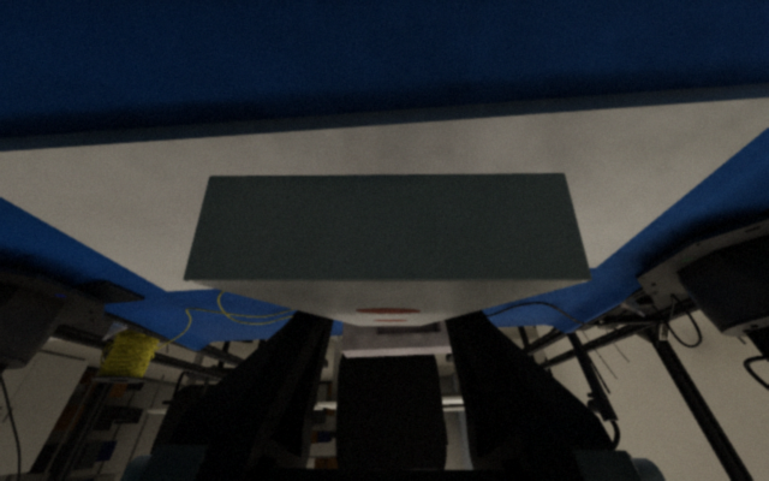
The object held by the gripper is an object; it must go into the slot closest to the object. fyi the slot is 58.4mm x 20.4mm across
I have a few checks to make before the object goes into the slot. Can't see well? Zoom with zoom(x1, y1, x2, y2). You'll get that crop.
zoom(210, 80, 540, 410)
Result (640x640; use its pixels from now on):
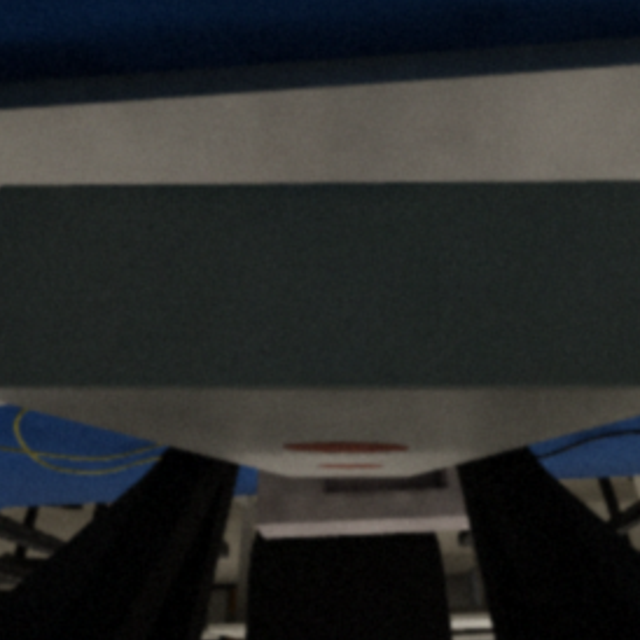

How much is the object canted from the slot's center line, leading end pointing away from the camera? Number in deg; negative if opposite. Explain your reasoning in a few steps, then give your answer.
If it were straight, the object would be seen about 19° from end-on
It's seen about 3° from end-on
Its back end leans 19 - 3 = 16° nearer to the camera, so its leading end points further from the camera
Final answer: +16

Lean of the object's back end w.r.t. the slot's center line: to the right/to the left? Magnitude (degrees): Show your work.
Leading end at x=348, y=458
50 mm back along its center line: x=348, y=450
If it were straight, that would be at x=345, y=415
The difference has a component of 3.6 px to the right
At about 2.61 px/mm, that's 3.6 / 2.61 = 1.4 mm
Its back end leans asin(1.4 / 50) = 2° that way, so its leading end points to the left
Final answer: 2 degrees right
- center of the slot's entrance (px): x=383, y=468
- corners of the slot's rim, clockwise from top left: x=321, y=450, x=442, y=445, x=448, y=488, x=321, y=493
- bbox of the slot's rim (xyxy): [321, 445, 448, 493]
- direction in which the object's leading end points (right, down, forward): [0.02, 0.33, 0.94]

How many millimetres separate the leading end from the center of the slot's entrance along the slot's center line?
Unclear at this size: about 0 to 8 mm. A closer look would settle it.
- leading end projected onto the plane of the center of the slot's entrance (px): x=348, y=461
